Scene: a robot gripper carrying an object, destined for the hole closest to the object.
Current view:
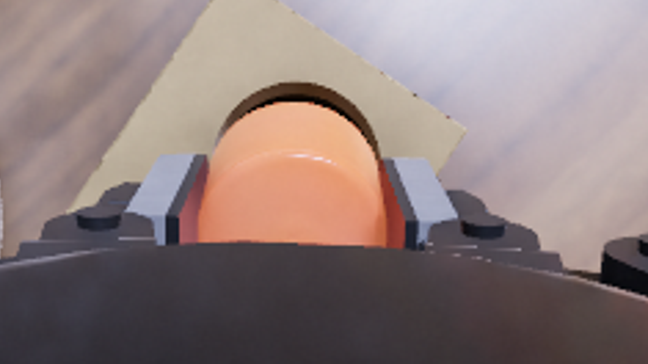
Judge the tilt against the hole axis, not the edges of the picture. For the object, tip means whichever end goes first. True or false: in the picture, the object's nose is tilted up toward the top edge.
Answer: True

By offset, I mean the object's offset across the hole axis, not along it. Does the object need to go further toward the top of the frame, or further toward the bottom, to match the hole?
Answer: Further toward the top
